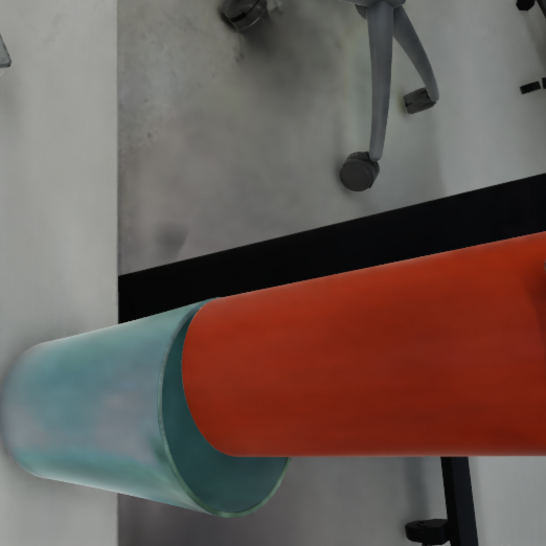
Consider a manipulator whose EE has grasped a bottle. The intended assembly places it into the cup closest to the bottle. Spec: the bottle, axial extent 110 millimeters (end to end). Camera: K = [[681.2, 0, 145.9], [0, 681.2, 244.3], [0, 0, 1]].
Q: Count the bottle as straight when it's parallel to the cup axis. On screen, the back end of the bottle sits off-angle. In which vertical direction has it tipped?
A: Up

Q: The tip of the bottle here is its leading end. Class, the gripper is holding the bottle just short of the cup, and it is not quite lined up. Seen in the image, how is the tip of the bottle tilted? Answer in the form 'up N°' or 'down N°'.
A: down 1.6°

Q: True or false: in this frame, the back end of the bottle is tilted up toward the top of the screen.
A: True

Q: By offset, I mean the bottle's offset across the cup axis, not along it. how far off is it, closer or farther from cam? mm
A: closer, 2.4 mm

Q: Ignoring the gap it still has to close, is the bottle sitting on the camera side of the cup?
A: Yes

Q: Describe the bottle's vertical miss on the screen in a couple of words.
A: Too far up

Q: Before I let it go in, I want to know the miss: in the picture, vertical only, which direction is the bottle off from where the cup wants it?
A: Up

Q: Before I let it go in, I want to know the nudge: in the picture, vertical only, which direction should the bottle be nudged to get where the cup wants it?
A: Down

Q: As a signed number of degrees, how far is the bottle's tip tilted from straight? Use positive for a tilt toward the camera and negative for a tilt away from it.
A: +3.8°

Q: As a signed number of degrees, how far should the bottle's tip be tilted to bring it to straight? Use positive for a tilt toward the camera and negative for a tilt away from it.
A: -3.8°
